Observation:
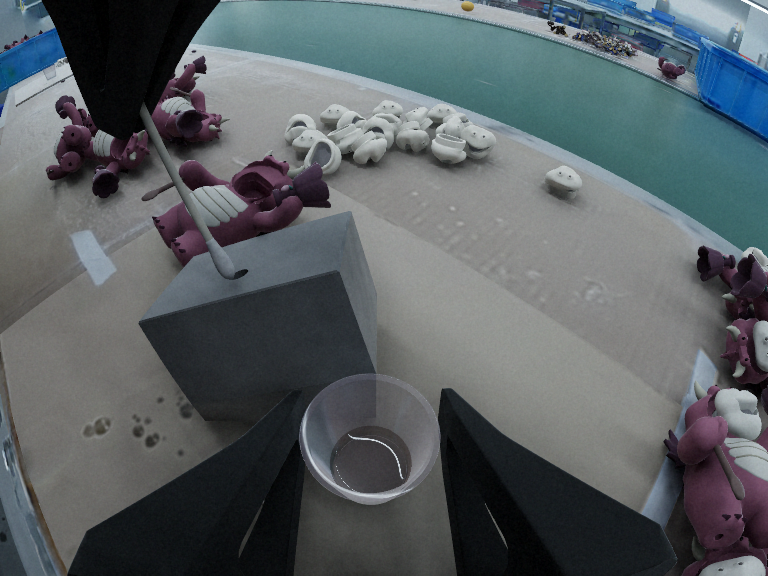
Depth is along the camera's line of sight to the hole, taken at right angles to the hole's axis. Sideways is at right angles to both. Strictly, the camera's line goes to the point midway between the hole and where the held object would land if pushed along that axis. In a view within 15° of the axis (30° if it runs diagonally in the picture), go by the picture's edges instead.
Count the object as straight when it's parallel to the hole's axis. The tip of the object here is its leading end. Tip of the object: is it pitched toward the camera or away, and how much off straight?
Away, 3°

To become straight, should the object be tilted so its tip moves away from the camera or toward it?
It should be tilted so its tip moves toward the camera.

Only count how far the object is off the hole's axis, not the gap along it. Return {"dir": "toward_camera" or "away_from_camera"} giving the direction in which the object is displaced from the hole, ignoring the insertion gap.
{"dir": "toward_camera"}

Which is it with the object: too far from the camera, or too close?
Too close to the camera, 4 mm.

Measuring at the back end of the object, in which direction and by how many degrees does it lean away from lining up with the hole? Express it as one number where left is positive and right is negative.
+5°

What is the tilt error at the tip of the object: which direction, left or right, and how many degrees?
Right, 5°

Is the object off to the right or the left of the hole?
It's off to the left.

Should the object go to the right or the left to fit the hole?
It should go to the right.
